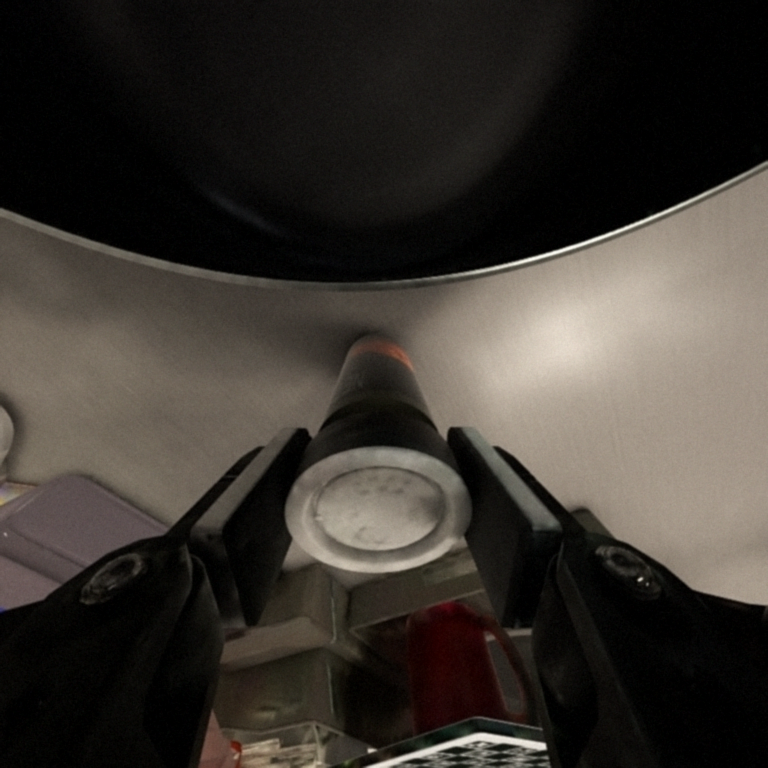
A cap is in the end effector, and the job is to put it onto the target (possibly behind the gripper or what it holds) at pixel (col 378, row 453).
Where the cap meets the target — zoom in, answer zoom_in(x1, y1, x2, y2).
zoom_in(280, 310, 500, 530)
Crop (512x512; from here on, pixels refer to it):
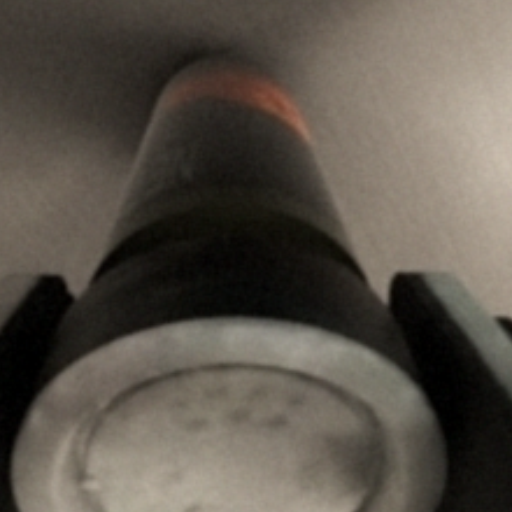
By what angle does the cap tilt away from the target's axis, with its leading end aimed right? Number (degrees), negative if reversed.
-1
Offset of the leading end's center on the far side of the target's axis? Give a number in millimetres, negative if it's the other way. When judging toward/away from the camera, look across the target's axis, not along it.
-3
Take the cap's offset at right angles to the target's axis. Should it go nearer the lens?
No
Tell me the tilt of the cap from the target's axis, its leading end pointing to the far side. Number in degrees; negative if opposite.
-2
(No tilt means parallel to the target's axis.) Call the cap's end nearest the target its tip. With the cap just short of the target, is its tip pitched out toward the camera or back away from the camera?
Out toward the camera
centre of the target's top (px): (229, 334)
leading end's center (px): (229, 385)
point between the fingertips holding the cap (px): (230, 328)
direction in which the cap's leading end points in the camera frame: [-0.03, -0.44, 0.90]
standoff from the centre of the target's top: 12 mm
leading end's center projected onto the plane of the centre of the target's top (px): (229, 316)
